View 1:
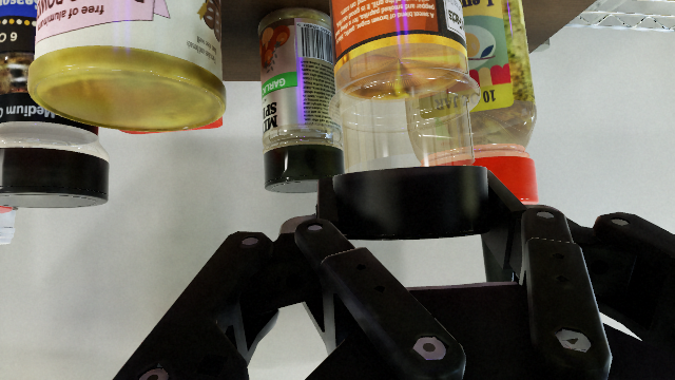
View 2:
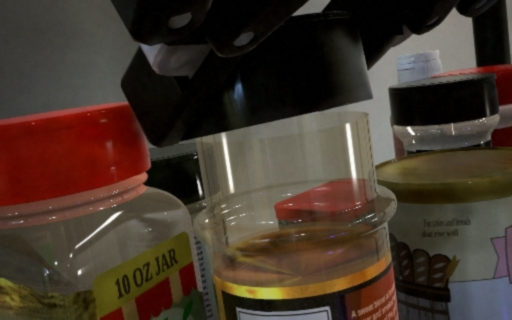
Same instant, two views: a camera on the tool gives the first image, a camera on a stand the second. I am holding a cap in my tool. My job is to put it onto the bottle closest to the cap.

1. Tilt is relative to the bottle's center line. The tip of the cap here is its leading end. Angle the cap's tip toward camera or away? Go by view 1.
away

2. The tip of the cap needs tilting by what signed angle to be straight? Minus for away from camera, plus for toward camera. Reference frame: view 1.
-7°

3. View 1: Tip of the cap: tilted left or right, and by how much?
Right by 2°

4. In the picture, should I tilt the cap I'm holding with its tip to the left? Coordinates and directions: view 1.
Yes

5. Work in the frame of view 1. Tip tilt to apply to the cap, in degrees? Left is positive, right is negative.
+2°

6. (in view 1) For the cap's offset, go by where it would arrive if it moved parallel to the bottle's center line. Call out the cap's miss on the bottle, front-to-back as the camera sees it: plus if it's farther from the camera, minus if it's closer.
+3.4 mm

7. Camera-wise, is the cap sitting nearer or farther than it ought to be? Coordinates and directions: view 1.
farther
